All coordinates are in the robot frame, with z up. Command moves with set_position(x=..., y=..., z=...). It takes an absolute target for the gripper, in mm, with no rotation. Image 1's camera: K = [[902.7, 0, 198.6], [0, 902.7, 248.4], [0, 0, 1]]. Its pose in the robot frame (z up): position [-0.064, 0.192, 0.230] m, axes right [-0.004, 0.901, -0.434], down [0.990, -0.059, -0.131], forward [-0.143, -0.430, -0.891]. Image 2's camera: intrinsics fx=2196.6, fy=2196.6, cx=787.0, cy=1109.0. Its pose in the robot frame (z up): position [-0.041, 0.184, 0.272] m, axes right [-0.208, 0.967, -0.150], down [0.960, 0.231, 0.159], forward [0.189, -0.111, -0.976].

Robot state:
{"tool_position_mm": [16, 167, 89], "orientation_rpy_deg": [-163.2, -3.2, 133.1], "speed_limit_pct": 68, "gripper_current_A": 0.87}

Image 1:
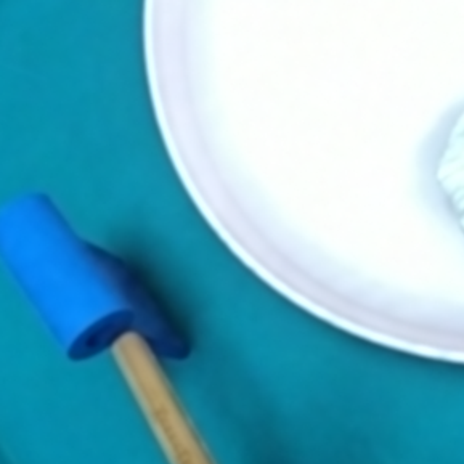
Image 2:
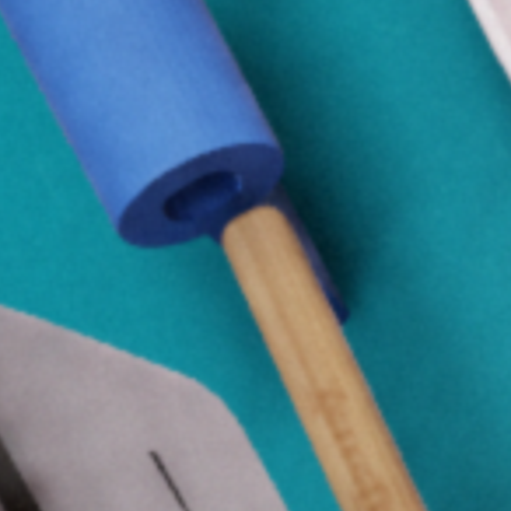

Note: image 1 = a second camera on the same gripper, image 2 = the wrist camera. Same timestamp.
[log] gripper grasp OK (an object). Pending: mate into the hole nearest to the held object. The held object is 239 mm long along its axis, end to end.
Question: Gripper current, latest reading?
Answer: 0.87 A
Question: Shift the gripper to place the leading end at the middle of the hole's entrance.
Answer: set_position(x=15, y=163, z=94)
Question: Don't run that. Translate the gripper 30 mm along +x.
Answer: set_position(x=46, y=167, z=89)
